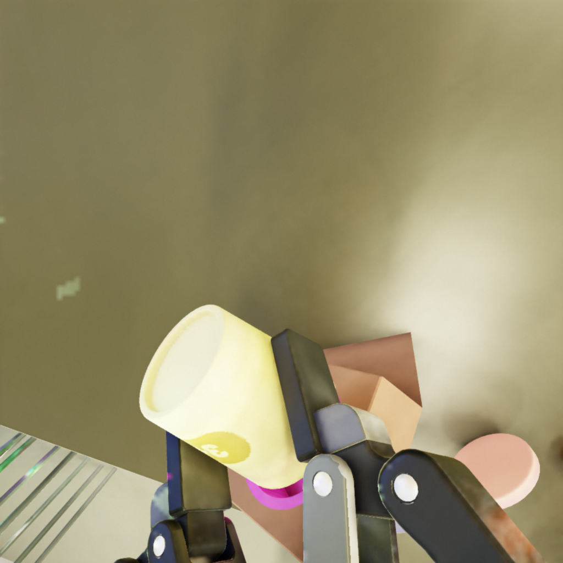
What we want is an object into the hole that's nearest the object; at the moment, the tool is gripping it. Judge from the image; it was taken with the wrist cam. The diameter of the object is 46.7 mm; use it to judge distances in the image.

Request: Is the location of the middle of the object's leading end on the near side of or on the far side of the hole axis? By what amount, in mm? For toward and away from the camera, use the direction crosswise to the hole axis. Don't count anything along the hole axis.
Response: Near side, 23 mm
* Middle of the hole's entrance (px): x=289, y=435
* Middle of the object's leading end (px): x=284, y=418
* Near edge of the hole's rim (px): x=329, y=457
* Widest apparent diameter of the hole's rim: 120 px
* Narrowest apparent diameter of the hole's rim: 80 px
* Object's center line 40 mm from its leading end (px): x=202, y=370
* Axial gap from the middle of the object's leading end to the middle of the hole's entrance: 28 mm
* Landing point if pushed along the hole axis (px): x=330, y=443
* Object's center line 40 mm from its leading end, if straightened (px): x=200, y=373
